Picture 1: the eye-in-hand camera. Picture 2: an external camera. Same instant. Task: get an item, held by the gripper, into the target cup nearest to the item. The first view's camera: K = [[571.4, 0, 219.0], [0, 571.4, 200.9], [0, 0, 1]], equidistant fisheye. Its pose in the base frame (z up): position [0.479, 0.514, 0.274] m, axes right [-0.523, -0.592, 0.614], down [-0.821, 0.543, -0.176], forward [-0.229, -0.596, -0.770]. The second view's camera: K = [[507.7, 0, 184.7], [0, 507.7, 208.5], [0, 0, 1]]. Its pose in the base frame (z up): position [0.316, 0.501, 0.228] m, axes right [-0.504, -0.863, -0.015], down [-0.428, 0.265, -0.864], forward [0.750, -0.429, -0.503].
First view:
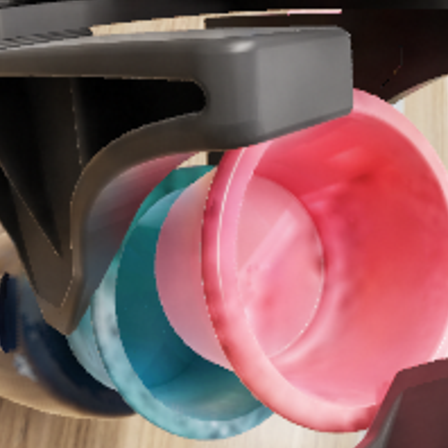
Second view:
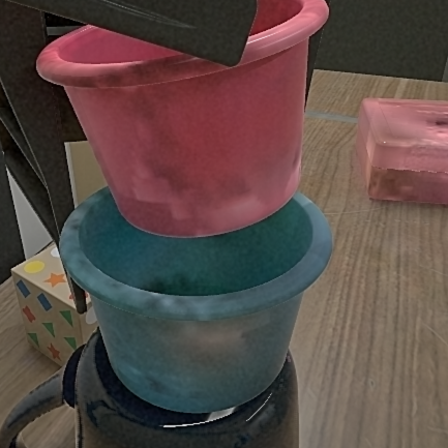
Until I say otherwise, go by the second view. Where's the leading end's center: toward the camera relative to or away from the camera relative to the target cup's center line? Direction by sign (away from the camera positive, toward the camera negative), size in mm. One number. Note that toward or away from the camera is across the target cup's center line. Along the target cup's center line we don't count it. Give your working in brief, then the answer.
The second view: leading end at [207, 186], target cup at [194, 222]
The first view: leading end at [245, 267], target cup at [222, 301]
Let g be the gap along the axis, d the offset away from the second view's camera, and s the offset to the right in the second view
s ≈ 3.6 mm
In the second view it looks 10.4 mm out along the axis: 0.85 g + 0.53 d - 0.01 s = 10.4
In the first view it looks -8.6 mm across the axis (down is positive): -1.0 d - 0.09 s = -8.6
Solving: g = 7.1 mm, d = 8.3 mm
Answer: 8.3

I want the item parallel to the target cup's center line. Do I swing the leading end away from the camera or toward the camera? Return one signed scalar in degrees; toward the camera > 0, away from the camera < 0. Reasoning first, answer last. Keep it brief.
Leading end at [207, 186]
30 mm back along its center line: [189, 87]
If it were straight, that would be at [208, 84]
The difference has a component of 0.9 px toward the camera
At about 1.12 px/mm, that's 0.9 / 1.12 = 0.8 mm
Its tail end leans asin(0.8 / 30) = 2° that way, so its leading end points away from the camera
Answer: 2

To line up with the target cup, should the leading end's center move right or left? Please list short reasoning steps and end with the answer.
Leading end at [207, 186], target cup at [194, 222]
Gap along the axis ≈ 7.2 mm
Pushed straight in, it lands at [207, 207]
Its miss has a component of 12.4 px right
Scale that way ≈ 3.44 px/mm
Offset = 12.4 / 3.44 = 3.6 mm
Answer: left

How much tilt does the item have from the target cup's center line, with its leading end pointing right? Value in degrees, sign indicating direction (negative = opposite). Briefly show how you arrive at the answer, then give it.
Leading end at [207, 186]
30 mm back along its center line: [189, 87]
If it were straight, that would be at [208, 84]
The difference has a component of 19.0 px left
At about 3.83 px/mm, that's 19.0 / 3.83 = 5.0 mm
Its tail end leans asin(5.0 / 30) = 10° that way, so its leading end points right
Answer: 10

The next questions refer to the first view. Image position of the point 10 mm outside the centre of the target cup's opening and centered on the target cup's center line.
[246, 299]

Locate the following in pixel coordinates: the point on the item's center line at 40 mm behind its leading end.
[346, 258]

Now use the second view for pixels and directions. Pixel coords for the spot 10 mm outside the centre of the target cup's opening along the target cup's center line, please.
[194, 191]

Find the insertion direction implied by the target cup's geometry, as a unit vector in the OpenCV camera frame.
[0.01, 0.86, 0.50]

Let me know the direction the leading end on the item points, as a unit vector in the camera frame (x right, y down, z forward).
[0.18, 0.84, 0.51]

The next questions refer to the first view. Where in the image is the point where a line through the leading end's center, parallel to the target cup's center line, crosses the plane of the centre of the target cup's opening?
[229, 269]

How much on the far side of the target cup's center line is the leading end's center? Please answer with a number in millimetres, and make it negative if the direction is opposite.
3.3
